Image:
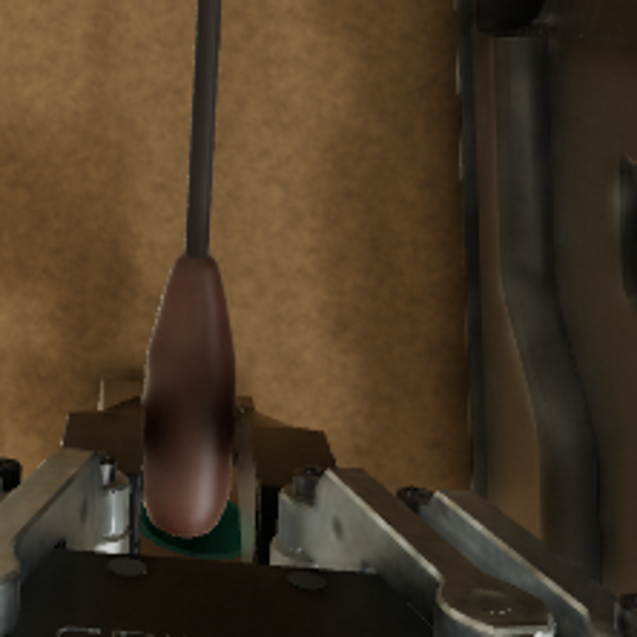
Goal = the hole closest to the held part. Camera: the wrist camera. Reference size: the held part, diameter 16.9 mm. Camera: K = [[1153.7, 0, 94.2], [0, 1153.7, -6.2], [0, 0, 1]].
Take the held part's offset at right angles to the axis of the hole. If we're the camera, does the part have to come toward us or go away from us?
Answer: away from us
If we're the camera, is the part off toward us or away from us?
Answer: toward us
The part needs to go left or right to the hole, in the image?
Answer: Right
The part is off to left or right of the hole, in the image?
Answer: Left
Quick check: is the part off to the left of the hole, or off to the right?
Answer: It's off to the left.
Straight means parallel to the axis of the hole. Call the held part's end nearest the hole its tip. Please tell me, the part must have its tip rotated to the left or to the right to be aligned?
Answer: To the left.
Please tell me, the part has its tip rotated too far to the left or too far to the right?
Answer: Too far to the right.
